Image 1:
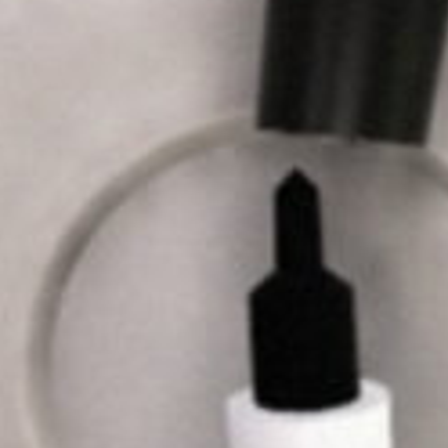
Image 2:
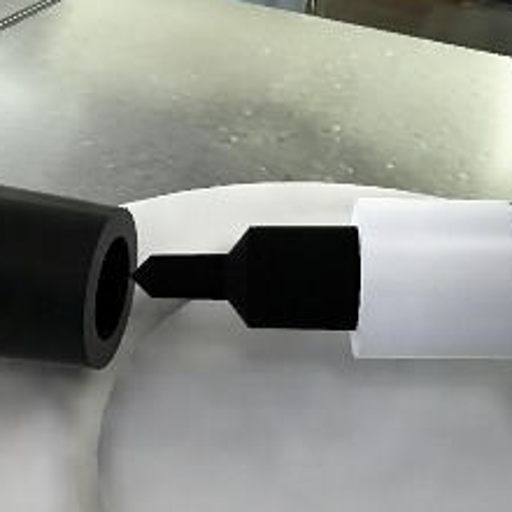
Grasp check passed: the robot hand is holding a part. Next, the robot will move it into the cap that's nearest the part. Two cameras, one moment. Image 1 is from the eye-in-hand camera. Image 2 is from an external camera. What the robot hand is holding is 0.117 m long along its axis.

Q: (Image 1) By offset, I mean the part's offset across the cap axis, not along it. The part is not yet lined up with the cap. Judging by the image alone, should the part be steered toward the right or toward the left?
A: Toward the right

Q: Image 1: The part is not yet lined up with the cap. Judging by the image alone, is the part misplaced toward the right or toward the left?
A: Toward the left

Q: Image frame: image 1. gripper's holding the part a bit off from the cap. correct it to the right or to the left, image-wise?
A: to the right

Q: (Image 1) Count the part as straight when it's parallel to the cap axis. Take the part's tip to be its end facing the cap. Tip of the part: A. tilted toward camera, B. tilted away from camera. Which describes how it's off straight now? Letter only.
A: B

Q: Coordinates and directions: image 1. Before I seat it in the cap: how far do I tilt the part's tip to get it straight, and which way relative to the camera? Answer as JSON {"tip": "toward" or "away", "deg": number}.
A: {"tip": "toward", "deg": 4}

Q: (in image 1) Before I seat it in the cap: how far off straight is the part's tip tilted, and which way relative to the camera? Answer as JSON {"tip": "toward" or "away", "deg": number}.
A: {"tip": "away", "deg": 4}

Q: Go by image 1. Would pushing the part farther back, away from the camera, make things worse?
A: No

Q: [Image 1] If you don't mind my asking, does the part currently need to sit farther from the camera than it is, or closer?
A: farther

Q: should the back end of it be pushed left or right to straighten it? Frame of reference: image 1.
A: left

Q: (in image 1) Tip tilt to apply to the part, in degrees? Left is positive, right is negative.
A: -8°

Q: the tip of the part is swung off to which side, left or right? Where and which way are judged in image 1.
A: left
